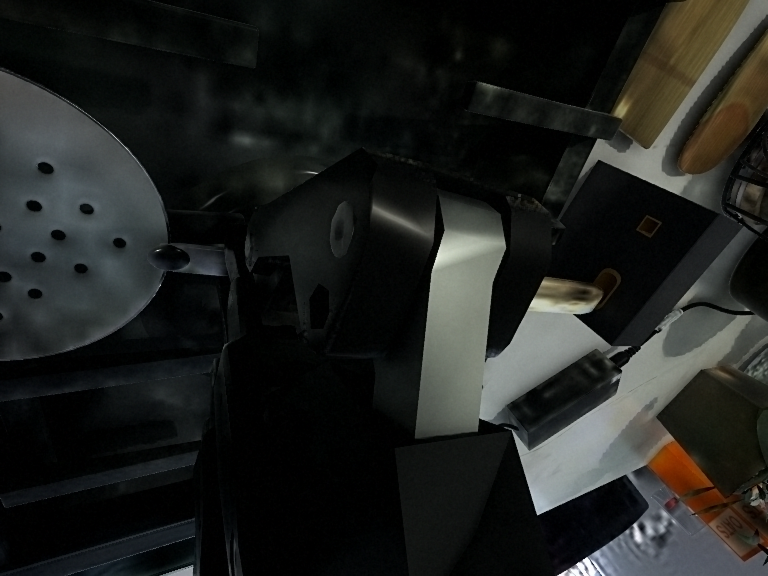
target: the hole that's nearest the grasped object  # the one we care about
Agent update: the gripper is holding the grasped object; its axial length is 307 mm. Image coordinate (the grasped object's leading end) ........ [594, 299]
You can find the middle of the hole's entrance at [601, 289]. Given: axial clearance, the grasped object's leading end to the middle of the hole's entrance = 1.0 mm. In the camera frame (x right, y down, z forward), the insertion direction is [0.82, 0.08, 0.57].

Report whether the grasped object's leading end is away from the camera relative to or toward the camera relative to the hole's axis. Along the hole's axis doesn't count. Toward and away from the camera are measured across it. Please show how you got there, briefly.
Leading end at [594, 299], hole at [601, 289]
Gap along the axis ≈ 1.0 mm
Pushed straight in, it lands at [595, 299]
Its miss has a component of 4.2 px away from the camera
Scale that way ≈ 1.71 px/mm
Offset = 4.2 / 1.71 = 2.5 mm
Answer: away

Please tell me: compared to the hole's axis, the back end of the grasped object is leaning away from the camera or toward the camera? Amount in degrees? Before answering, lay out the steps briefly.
Leading end at [594, 299]
50 mm back along its center line: [537, 293]
If it were straight, that would be at [543, 293]
The difference has a component of 5.8 px away from the camera
At about 1.69 px/mm, that's 5.8 / 1.69 = 3.4 mm
Its back end leans asin(3.4 / 50) = 4° that way, so its leading end points toward the camera
Answer: away, 4°

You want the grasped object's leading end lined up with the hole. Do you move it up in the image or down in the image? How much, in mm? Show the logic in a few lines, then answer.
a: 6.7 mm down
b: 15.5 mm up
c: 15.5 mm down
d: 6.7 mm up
Leading end at [594, 299], hole at [601, 289]
Gap along the axis ≈ 1.0 mm
Pushed straight in, it lands at [595, 299]
Its miss has a component of 11.6 px down in the image
Scale that way ≈ 1.72 px/mm
Offset = 11.6 / 1.72 = 6.7 mm
Answer: d

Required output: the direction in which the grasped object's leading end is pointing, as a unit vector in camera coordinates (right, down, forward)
[0.86, 0.08, 0.51]
